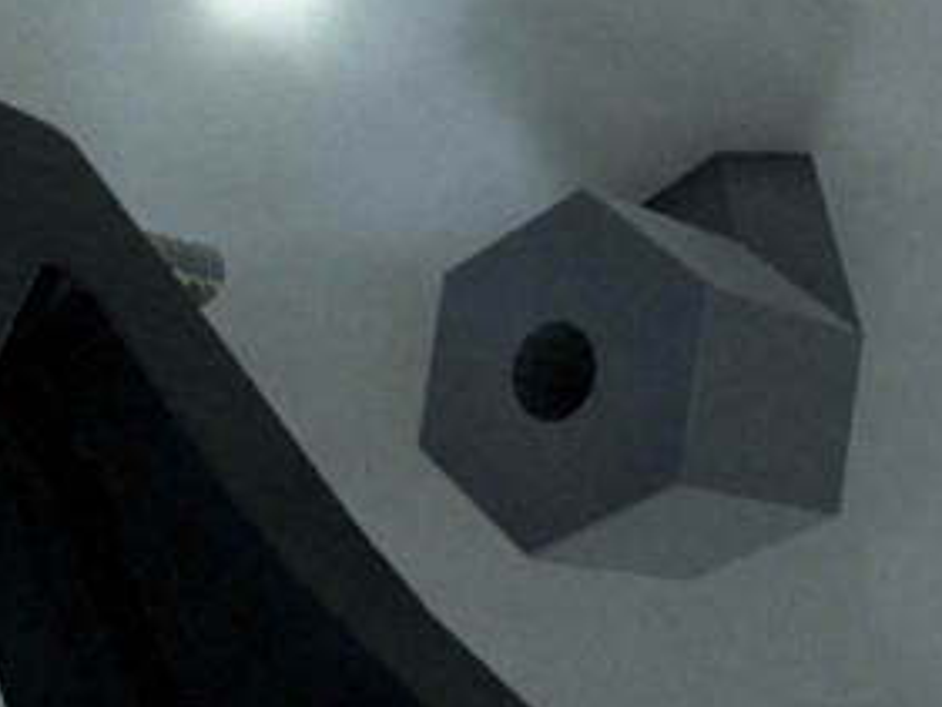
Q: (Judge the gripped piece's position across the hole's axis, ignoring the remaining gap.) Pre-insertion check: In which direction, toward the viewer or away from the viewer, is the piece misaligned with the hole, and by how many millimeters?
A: Away from the viewer, 7.9 mm
